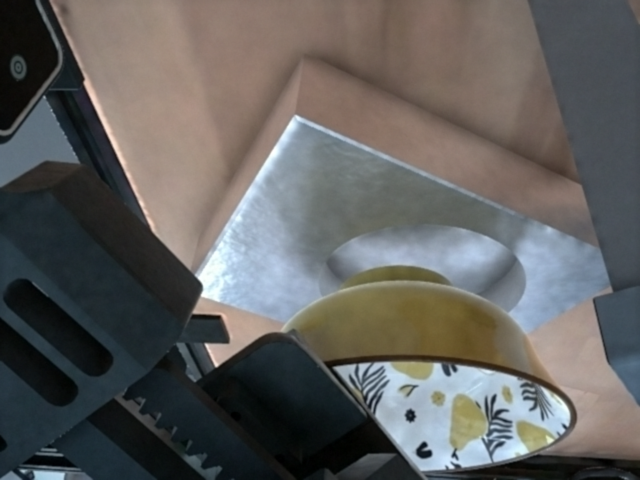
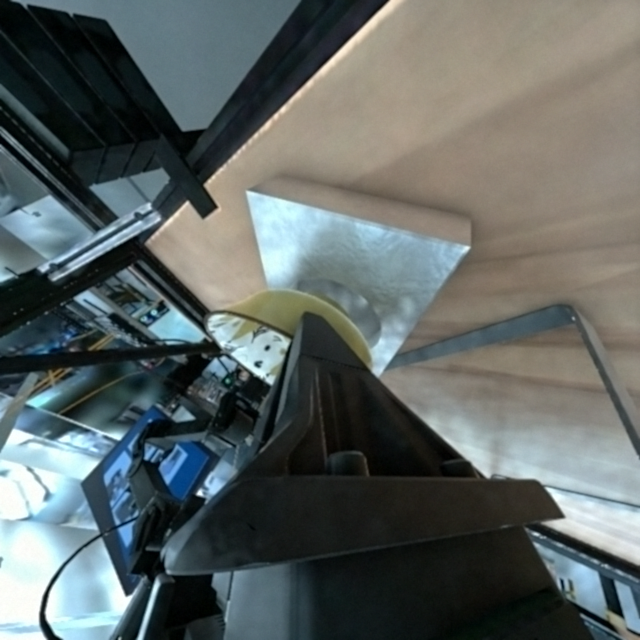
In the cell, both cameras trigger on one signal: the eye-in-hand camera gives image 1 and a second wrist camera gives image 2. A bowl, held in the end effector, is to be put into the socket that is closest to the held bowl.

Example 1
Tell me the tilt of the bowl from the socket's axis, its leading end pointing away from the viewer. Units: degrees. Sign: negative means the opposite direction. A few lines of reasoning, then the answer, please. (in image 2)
If it were straight, the bowl would be seen about 54° from end-on
It's seen about 57° from end-on
Its back end leans 57 - 54 = 3° away from the viewer, so its leading end points toward the viewer
=> -3
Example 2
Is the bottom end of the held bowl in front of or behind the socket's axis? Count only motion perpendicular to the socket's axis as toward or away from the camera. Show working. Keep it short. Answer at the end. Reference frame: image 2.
Image 2: leading end at (322, 315), socket at (329, 320)
Image 1: leading end at (395, 296), socket at (419, 288)
Let g be the gap along the axis, d the offset away from image 2's camera, and s the offset to the right in image 2
s ≈ -7.3 mm
In image 2 it looks -0.6 mm out along the axis: 0.81 g + 0.59 d + 0.02 s = -0.6
In image 1 it looks -9.9 mm across the axis (right is positive): 0.63 d + 0.77 s = -9.9
Solving: g = 4.4 mm, d = -6.8 mm
=> in front
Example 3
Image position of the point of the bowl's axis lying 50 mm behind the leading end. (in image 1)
(401, 412)
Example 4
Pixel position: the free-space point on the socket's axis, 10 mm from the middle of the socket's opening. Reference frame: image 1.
(420, 309)
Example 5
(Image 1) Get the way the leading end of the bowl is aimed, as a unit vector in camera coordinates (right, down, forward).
[0.04, -0.81, 0.59]
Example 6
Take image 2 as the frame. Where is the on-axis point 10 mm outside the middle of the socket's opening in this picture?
(324, 329)
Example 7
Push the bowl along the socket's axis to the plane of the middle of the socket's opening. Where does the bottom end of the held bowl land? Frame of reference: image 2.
(324, 311)
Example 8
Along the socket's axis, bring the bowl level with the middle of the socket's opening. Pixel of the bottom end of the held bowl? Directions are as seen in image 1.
(396, 288)
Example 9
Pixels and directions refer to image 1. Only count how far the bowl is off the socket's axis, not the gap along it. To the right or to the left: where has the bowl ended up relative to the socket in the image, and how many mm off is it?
To the left, 9.9 mm
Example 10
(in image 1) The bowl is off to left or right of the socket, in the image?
Left
